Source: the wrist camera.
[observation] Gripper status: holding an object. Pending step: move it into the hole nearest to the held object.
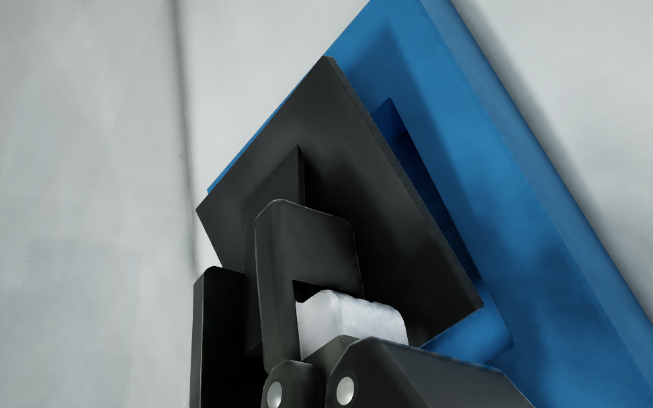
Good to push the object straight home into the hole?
No. Swing the object's back end 9 degrees up in the image and 4 degrees away from the camera, pivoting on its leading end. Move the object 0.7 cm down in the image. Then push it straight in.
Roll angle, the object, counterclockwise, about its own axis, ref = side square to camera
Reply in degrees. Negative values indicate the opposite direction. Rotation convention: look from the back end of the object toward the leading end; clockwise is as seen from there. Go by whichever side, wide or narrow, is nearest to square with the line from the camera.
25
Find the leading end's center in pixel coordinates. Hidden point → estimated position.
x=319, y=246
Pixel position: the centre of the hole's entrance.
x=354, y=277
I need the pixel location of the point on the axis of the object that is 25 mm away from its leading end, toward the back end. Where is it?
x=242, y=259
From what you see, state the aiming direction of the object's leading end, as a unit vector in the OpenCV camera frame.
[0.69, -0.05, 0.72]
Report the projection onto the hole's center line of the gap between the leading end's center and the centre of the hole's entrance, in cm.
1.3 cm
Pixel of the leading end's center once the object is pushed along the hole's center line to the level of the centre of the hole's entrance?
x=354, y=249
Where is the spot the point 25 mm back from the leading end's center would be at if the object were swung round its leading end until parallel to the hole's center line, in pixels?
x=238, y=241
